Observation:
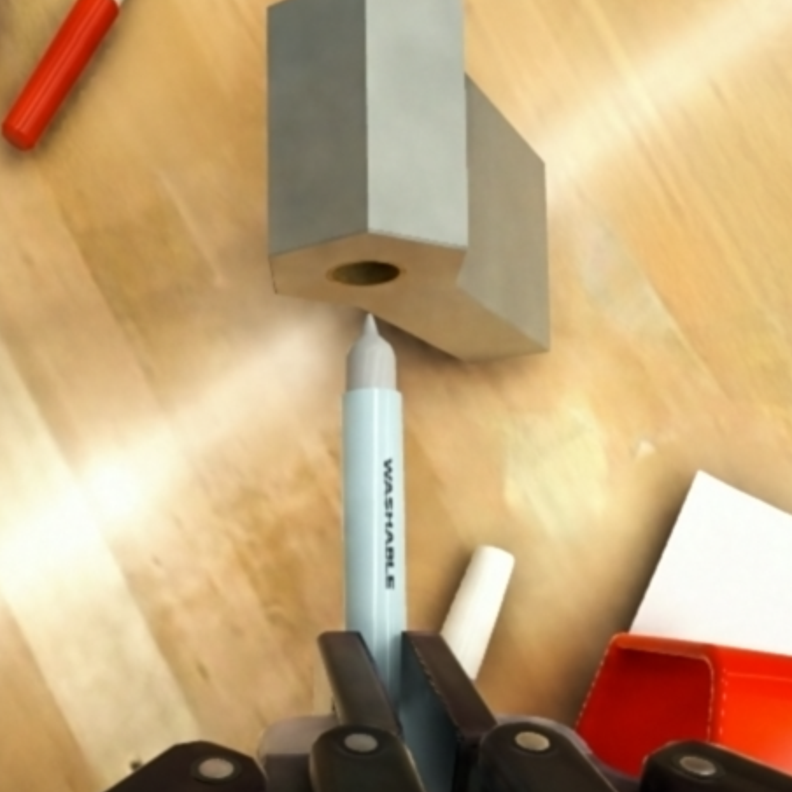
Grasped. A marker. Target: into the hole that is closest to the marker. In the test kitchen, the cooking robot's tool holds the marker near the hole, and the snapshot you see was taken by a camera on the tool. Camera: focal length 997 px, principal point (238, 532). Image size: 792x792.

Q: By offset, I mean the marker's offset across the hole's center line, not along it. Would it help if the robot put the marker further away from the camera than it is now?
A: Yes
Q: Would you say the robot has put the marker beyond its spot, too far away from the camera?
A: No
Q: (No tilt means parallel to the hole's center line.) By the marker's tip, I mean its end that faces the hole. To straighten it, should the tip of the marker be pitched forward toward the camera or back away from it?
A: The tip should be pitched forward toward the camera.
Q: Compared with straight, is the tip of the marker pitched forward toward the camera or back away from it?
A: The tip is pitched back away from the camera.
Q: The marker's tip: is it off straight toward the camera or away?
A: Away, by 2°.
